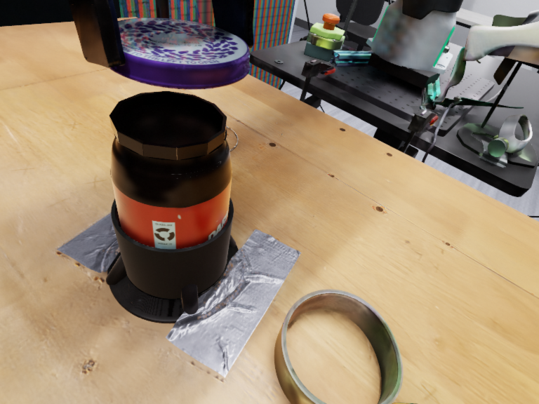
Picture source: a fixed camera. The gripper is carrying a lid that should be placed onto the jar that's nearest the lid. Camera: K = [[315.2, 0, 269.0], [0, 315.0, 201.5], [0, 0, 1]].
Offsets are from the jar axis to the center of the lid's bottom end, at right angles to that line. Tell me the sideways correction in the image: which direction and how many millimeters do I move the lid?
Left, 4.6 mm
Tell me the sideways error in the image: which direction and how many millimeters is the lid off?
Right, 4.6 mm
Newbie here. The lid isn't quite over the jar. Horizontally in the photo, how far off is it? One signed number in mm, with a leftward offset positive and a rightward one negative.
-4.6 mm
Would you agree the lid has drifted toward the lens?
Yes
